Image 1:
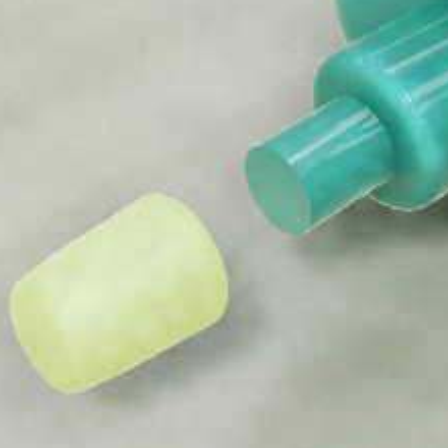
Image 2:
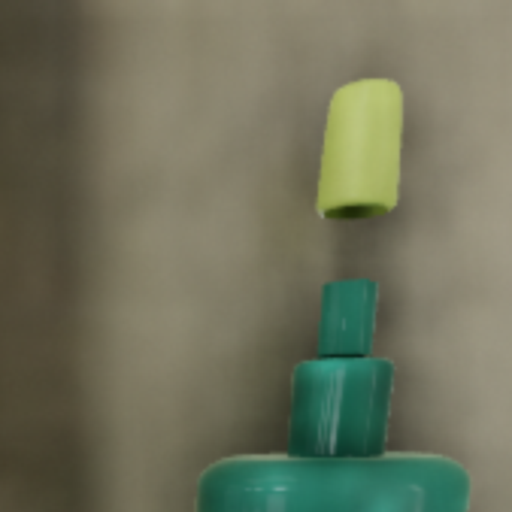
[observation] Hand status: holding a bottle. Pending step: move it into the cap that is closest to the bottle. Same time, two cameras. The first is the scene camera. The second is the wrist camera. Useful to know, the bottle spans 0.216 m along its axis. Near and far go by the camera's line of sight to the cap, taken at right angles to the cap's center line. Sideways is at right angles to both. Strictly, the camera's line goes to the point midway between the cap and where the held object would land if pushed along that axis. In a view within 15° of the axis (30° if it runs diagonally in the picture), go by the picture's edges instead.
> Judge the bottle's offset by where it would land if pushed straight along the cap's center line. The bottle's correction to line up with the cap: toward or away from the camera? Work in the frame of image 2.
Away

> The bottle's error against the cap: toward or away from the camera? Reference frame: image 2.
Toward

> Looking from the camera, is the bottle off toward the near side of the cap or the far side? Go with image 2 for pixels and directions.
Near side
